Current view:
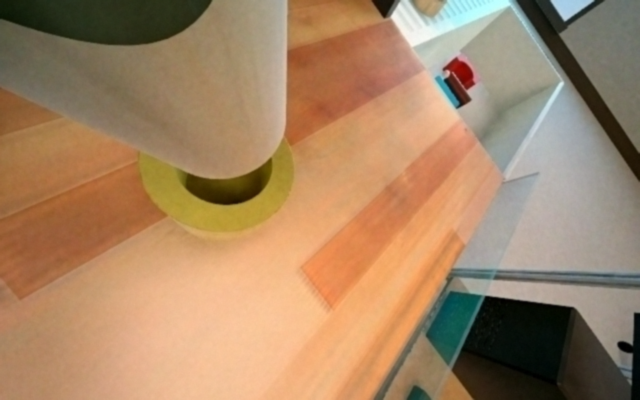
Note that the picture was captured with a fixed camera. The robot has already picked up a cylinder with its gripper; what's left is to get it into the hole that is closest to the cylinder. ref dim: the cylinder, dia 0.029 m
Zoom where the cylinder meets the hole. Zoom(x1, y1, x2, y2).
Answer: zoom(20, 0, 310, 290)
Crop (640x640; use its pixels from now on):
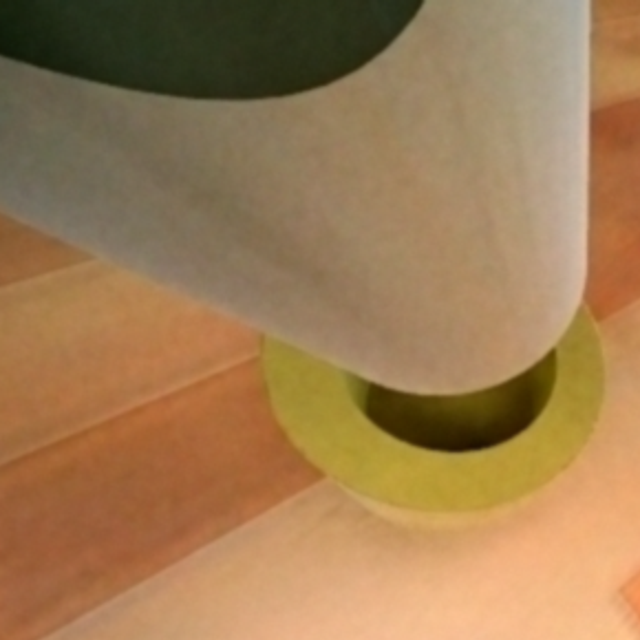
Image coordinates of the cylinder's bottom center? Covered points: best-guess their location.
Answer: (441, 253)
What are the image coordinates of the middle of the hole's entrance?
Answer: (456, 354)
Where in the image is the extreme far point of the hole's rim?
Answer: (455, 265)
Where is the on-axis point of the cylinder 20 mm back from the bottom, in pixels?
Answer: (342, 98)
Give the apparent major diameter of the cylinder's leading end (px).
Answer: 307 px
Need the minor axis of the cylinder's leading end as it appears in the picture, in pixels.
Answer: 277 px
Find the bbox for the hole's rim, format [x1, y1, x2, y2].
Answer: [336, 264, 556, 451]
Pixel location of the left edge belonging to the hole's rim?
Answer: (336, 347)
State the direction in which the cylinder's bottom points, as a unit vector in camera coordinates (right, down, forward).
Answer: [-0.16, 0.08, 0.98]
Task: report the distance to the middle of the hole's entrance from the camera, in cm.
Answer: 8.5 cm
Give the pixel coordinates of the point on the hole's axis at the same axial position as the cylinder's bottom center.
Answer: (458, 233)
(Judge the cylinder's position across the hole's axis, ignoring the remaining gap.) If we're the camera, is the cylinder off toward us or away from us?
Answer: toward us
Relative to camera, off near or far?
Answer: Near
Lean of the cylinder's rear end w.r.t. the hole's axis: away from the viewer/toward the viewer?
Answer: Toward
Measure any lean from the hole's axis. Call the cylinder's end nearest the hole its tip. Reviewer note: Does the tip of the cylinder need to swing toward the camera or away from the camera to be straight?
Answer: The tip needs to swing 10° toward the camera.
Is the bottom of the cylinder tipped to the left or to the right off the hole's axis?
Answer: Right
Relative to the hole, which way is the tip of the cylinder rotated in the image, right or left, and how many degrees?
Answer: Right, 15 degrees
